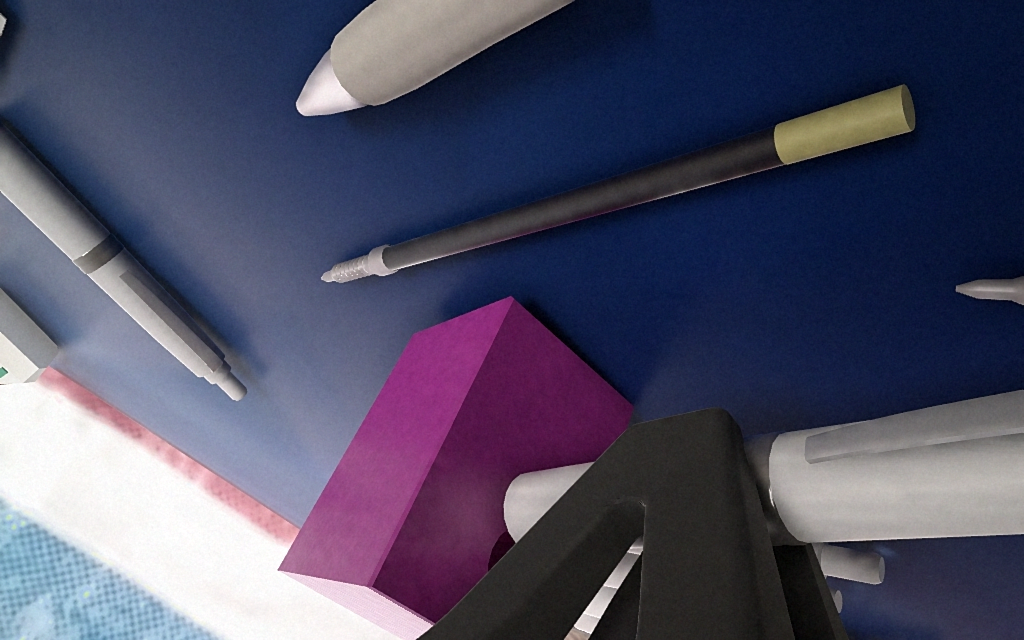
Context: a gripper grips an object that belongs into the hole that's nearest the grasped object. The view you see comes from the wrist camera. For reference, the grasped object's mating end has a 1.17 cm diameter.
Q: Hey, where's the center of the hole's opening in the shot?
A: (522, 569)

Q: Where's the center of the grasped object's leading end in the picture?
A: (531, 510)

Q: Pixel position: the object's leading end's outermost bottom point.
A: (532, 551)

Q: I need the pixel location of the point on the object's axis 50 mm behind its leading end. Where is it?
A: (876, 477)

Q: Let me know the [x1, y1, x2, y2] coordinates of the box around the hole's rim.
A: [488, 523, 555, 617]

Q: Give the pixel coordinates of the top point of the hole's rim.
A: (524, 523)

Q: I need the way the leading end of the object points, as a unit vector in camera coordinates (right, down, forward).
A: [-0.66, 0.27, 0.70]

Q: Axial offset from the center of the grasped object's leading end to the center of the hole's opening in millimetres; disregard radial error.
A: 2.2 mm

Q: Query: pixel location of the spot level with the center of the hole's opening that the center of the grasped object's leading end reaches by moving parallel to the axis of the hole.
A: (522, 510)

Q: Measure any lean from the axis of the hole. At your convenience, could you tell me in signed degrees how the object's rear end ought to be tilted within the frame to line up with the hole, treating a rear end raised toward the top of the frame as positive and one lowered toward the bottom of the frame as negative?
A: -3.9°

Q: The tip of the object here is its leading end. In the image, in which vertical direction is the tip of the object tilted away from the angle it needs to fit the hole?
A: Down

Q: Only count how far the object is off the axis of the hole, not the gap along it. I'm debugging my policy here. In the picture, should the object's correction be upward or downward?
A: Downward

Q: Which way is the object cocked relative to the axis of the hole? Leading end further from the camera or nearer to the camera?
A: nearer

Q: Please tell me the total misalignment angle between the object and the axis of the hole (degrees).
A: 4.8°
